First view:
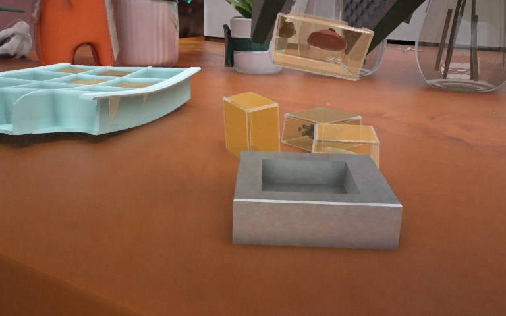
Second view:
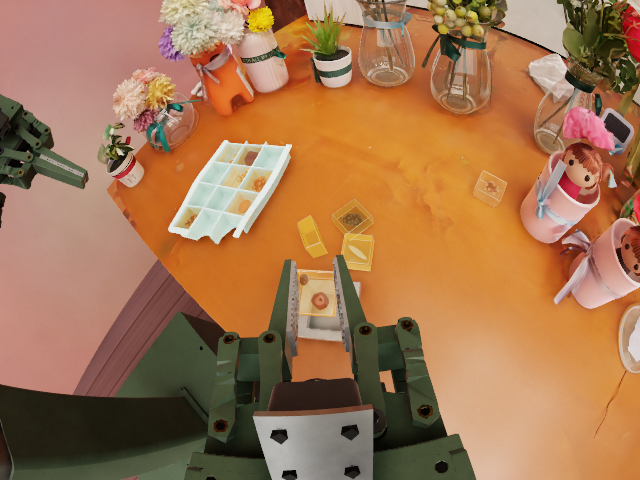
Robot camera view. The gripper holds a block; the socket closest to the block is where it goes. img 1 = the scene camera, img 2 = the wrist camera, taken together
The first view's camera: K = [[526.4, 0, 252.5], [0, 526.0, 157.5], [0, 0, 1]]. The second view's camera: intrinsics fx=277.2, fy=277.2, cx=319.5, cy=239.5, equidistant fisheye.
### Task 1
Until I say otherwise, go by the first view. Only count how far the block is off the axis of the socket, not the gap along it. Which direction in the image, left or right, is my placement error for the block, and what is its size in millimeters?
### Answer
Left, 1.3 mm
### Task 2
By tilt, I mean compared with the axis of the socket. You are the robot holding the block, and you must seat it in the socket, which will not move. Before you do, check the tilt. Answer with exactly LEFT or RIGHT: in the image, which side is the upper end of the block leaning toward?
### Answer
RIGHT
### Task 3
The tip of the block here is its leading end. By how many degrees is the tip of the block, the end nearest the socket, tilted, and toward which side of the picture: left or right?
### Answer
9° to the left
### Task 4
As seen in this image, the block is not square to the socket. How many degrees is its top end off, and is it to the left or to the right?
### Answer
9 degrees, to the right
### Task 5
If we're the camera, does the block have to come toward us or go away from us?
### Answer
toward us
